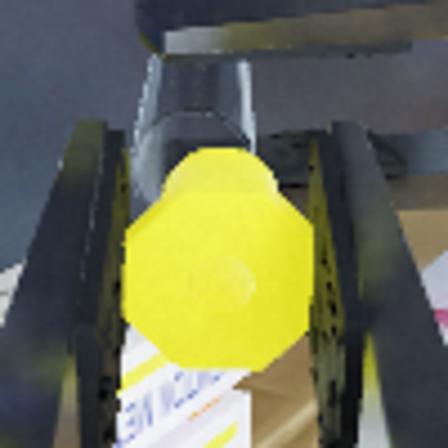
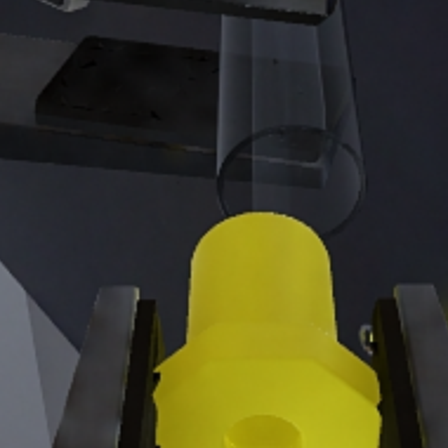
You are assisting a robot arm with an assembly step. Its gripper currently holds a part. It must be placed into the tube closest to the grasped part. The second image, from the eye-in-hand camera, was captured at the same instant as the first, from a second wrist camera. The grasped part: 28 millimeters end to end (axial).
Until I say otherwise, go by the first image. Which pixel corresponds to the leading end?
(220, 201)
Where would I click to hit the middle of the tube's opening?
(193, 168)
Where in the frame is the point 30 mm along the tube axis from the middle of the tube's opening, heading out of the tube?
(188, 242)
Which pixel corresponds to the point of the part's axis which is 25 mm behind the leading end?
(221, 273)
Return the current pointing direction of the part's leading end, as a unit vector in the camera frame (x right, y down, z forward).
[0.06, -0.20, 0.98]
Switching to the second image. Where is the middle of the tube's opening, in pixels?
(291, 189)
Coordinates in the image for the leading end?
(260, 265)
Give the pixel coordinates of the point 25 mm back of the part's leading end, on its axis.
(262, 419)
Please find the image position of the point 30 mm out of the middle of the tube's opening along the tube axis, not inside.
(300, 355)
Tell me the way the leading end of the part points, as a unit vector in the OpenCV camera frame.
[0.02, -0.62, 0.78]
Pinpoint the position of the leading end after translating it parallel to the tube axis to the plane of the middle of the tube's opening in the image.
(258, 190)
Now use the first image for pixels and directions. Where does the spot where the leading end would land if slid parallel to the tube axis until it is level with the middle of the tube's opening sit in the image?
(220, 168)
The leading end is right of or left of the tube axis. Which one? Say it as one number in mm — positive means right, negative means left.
4.1
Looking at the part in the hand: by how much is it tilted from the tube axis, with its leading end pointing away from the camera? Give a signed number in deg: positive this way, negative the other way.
-1
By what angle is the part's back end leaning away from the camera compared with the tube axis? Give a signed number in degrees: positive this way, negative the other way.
1
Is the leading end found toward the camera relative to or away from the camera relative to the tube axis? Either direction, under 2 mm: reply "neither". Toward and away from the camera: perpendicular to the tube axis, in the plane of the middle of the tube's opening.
neither
